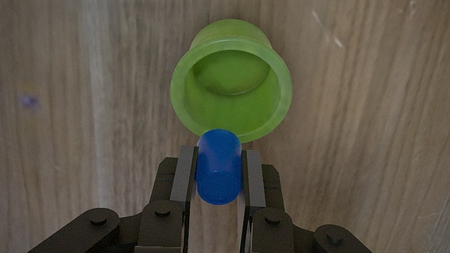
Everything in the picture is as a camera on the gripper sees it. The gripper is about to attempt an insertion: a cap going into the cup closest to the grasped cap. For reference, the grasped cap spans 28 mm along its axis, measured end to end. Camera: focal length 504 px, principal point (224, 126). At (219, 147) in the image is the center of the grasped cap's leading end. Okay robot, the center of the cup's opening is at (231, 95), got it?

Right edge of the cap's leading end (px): (241, 148)
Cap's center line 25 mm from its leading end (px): (218, 184)
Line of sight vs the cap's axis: 31.9°
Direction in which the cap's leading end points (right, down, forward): [0.00, -0.49, 0.87]
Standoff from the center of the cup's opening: 17 mm
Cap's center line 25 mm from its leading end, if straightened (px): (218, 188)
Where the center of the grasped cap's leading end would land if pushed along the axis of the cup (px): (219, 124)
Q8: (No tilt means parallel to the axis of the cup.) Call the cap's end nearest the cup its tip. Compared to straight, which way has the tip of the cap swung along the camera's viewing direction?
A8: Away from the camera
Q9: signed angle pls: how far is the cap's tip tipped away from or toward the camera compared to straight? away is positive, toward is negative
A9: +4.7°
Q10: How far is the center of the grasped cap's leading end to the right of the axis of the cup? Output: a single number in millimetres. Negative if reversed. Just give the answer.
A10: -5
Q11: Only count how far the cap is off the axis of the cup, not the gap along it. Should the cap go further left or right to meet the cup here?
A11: right
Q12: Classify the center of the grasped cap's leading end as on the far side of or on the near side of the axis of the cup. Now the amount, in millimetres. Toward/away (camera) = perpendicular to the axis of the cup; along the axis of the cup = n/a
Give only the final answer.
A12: Far side, 15 mm
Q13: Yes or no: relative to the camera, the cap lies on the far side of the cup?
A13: Yes
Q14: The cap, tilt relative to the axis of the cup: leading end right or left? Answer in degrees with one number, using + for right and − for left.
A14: -0.5
